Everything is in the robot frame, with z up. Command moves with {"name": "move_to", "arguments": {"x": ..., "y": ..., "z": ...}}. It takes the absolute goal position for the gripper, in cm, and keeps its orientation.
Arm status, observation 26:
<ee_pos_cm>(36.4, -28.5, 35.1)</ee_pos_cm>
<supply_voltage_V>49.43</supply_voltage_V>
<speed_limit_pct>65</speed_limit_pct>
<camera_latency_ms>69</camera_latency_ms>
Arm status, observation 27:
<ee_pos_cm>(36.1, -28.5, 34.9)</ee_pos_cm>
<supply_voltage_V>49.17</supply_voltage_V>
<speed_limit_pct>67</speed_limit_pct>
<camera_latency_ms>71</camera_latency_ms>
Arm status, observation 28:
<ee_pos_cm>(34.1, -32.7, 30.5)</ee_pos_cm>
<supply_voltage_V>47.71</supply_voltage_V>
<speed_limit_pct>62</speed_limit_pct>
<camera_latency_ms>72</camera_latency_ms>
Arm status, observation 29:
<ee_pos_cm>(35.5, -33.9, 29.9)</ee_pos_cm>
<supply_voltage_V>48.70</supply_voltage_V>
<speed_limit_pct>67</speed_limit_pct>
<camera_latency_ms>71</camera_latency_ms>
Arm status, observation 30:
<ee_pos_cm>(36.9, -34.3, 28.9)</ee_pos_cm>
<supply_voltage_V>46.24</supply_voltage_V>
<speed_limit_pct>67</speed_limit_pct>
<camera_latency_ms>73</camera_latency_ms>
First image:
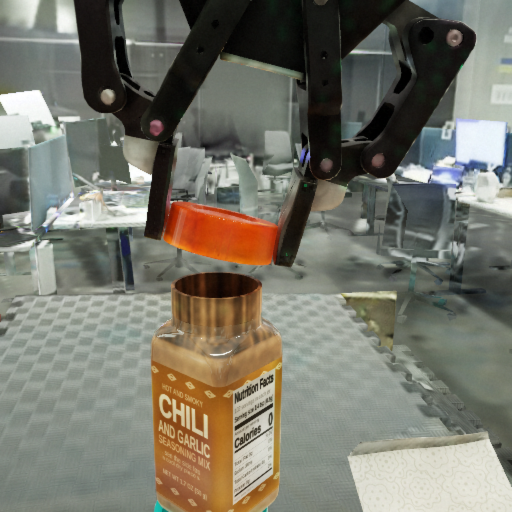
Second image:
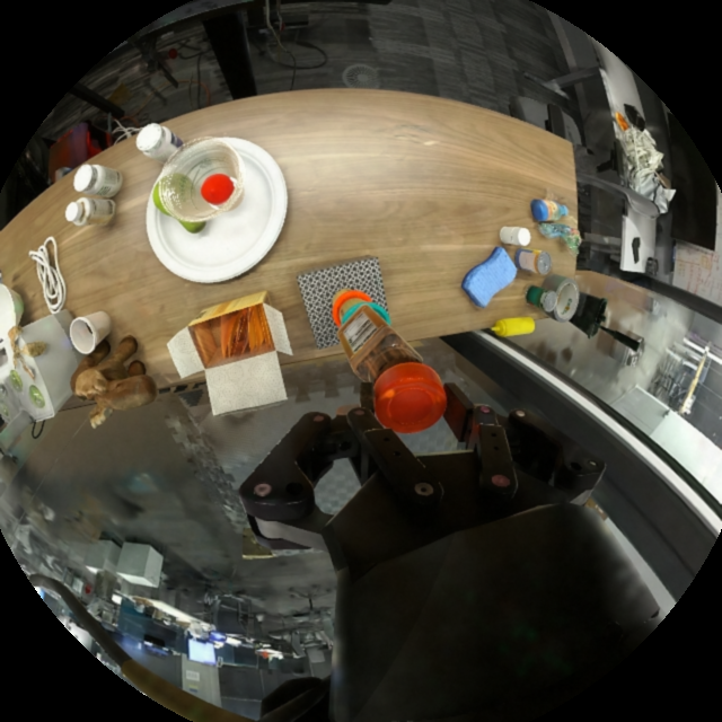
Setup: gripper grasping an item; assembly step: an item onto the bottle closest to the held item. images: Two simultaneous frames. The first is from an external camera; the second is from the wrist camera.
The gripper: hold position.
{"name": "move_to", "arguments": {"x": 36.9, "y": -34.3, "z": 28.9}}
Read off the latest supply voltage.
46.24 V
